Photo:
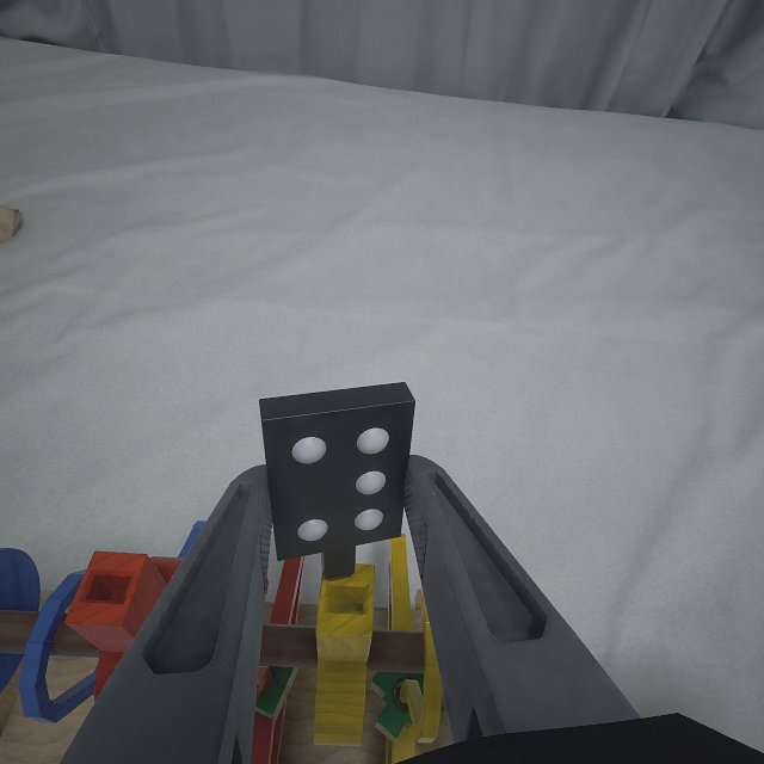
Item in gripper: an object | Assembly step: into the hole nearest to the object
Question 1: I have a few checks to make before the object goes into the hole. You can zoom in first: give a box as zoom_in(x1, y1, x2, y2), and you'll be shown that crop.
zoom_in(270, 490, 430, 650)
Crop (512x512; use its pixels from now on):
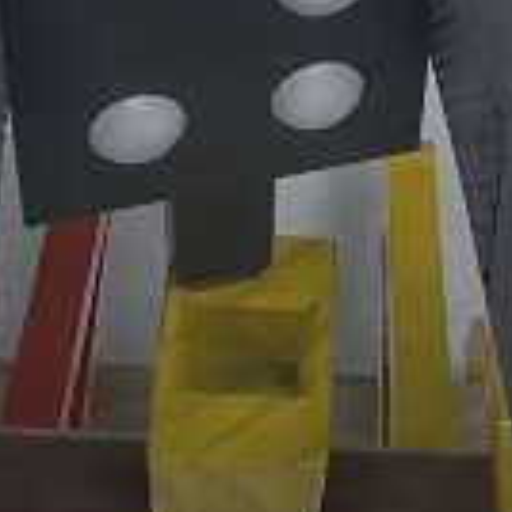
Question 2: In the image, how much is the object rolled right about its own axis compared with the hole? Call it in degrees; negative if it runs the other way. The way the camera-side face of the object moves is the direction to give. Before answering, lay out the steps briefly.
Across its bottom, its midline runs from [176, 280] to [261, 262]
Matched to the hole, that would run from [175, 269] to [262, 273]
So it's rolled about 16° right
So: 16
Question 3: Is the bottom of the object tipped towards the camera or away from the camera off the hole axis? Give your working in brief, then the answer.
If it were straight, the object would be seen about 21° from end-on
It's seen about 34° from end-on
Its upper end leans 34 - 21 = 13° away from the camera, so its bottom points towards the camera
So: towards
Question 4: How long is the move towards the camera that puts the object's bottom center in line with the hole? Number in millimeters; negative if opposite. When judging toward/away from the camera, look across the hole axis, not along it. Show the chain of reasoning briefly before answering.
Bottom at [218, 271], hole at [246, 342]
Gap along the axis ≈ 2.4 mm
Pushed straight in, it lands at [218, 282]
Its miss has a component of 59.3 px away from the camera
Scale that way ≈ 12.42 px/mm
Offset = 59.3 / 12.42 = 4.8 mm
So: 4.8
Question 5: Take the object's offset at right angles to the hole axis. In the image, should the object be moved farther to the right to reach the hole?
Yes
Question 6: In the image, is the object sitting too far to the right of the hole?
No
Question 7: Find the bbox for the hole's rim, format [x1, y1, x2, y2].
[179, 294, 310, 391]
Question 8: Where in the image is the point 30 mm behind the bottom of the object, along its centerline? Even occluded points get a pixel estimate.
[218, 17]
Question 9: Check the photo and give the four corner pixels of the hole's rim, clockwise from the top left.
[188, 294], [310, 301], [306, 391], [179, 384]
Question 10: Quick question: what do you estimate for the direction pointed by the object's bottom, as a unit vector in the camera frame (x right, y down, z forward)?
[-0.05, 0.82, 0.57]
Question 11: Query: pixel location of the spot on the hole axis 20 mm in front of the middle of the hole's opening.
[251, 246]
